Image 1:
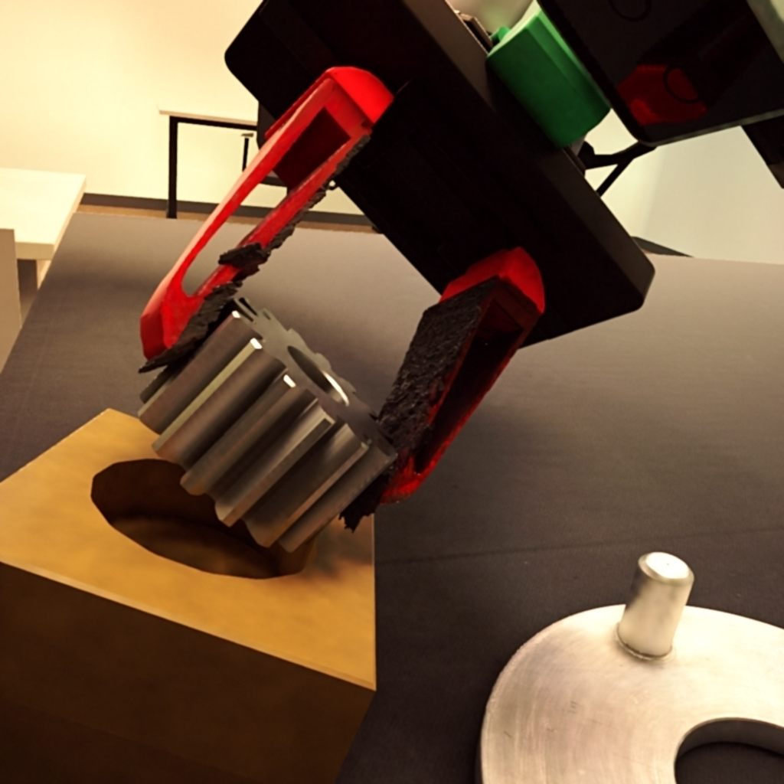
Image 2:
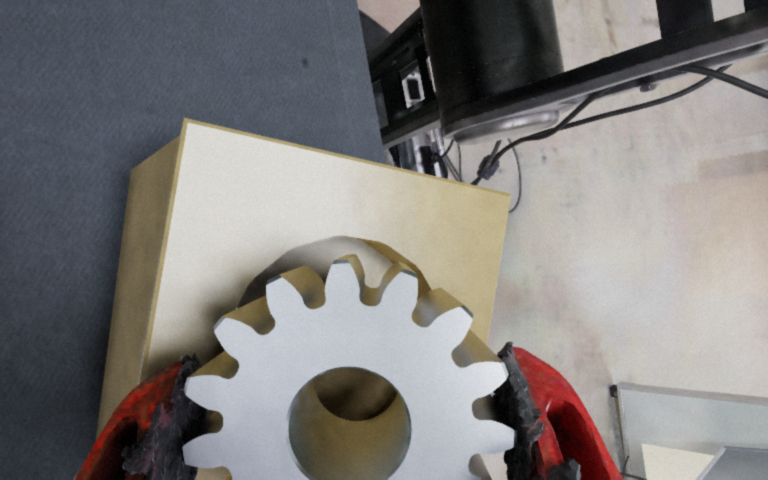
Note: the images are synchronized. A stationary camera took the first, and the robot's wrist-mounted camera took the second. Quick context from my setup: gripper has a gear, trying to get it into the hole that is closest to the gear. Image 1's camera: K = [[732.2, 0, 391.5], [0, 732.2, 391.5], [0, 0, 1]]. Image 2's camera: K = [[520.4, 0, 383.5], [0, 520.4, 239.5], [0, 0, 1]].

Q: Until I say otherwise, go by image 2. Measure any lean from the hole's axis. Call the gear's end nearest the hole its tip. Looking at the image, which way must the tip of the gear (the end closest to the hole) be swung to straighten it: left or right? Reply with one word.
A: left

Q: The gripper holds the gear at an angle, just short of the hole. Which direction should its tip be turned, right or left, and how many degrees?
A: Left, 22 degrees

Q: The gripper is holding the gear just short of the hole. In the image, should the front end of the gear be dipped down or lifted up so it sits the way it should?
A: up

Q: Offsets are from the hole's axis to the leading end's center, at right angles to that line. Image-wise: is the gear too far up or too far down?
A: Too far down
